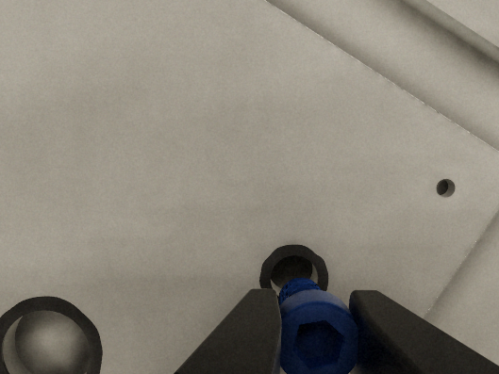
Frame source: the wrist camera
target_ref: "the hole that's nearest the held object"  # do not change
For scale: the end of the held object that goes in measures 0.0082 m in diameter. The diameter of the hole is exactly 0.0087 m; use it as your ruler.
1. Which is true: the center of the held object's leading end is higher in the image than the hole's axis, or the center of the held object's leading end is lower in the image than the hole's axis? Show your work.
Leading end at (300, 298), hole at (294, 278)
Gap along the axis ≈ 1.0 mm
Pushed straight in, it lands at (300, 297)
Its miss has a component of 18.2 px toward the bottom of the picture
Scale that way ≈ 5.27 px/mm
Offset = 18.2 / 5.27 = 3.5 mm
Answer: lower
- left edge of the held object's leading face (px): (278, 298)
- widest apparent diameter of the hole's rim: 48 px
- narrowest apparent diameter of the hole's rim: 46 px
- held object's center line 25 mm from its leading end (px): (315, 336)
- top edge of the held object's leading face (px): (300, 276)
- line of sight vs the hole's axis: 12°
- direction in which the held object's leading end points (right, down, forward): [0.03, -0.12, 0.99]
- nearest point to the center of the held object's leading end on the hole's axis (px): (294, 279)
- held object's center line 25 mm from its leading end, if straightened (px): (314, 336)
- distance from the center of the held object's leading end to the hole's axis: 3.6 mm
